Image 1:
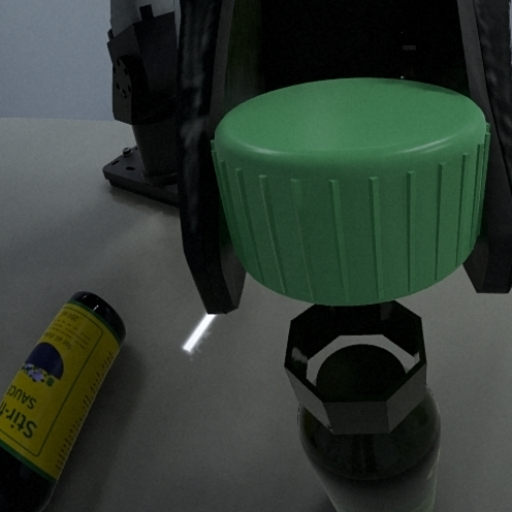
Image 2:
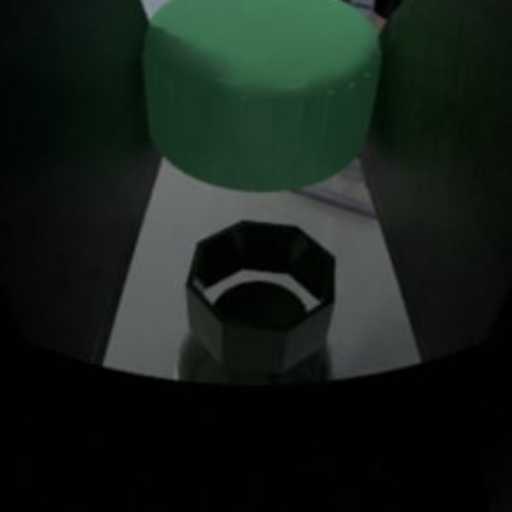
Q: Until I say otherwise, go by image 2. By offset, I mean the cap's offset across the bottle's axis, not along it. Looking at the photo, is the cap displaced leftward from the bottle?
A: Yes
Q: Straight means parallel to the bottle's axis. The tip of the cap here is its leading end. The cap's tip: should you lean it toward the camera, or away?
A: toward
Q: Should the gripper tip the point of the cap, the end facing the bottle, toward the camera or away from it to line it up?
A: Toward the camera
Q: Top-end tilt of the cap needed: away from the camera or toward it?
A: The top end needs tilting 4° away from the camera.
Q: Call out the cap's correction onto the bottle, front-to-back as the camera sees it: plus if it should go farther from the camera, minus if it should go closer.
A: -3 mm
